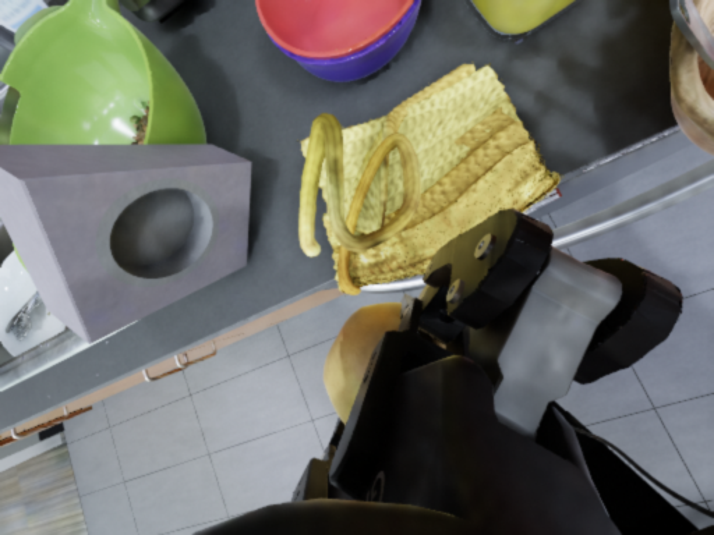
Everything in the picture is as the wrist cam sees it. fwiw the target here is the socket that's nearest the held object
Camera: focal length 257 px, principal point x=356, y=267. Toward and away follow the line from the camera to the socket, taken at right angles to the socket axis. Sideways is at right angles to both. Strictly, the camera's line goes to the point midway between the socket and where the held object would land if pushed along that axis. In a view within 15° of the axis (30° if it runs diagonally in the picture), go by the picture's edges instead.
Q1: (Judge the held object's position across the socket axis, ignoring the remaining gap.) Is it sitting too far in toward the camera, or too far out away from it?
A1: Too far in toward the camera
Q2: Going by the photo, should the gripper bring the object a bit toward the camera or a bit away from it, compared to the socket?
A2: A bit away from the camera, 3.9 mm.
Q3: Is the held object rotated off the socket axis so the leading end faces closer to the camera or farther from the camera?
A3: closer
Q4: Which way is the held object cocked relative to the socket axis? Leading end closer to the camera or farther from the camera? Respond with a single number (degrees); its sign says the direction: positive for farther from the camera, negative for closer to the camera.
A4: -8
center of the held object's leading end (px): x=336, y=338
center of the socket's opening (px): x=169, y=235
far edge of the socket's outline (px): x=201, y=254
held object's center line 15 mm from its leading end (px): x=361, y=352
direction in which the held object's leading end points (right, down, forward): [-0.89, -0.45, 0.09]
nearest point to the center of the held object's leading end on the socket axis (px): x=340, y=333
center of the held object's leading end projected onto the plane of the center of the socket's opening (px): x=161, y=236
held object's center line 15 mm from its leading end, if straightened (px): x=360, y=353
